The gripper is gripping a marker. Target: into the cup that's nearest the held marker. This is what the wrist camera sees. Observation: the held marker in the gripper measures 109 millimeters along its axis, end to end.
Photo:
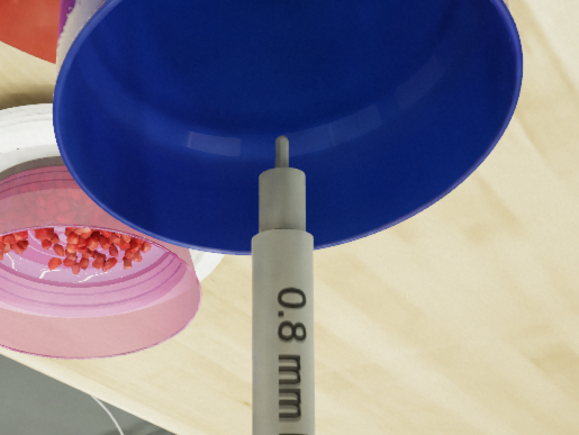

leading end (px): x=281, y=135
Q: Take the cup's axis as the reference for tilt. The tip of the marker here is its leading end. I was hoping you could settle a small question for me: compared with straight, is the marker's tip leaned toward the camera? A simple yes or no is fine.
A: Yes
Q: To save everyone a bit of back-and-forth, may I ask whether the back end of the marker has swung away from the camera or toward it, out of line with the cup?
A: Away
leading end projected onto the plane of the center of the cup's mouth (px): x=280, y=126
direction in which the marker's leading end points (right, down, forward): [0.01, -0.99, 0.13]
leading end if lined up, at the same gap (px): x=282, y=134
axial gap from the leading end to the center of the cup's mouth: 2.3 mm
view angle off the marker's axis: 65.2°
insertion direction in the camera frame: [-0.02, -0.92, 0.38]
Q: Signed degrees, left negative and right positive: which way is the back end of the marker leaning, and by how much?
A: -4.0°
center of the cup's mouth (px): x=281, y=124
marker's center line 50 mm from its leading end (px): x=283, y=391
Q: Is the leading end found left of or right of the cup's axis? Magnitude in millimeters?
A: left, 0.2 mm
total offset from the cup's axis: 0.3 mm
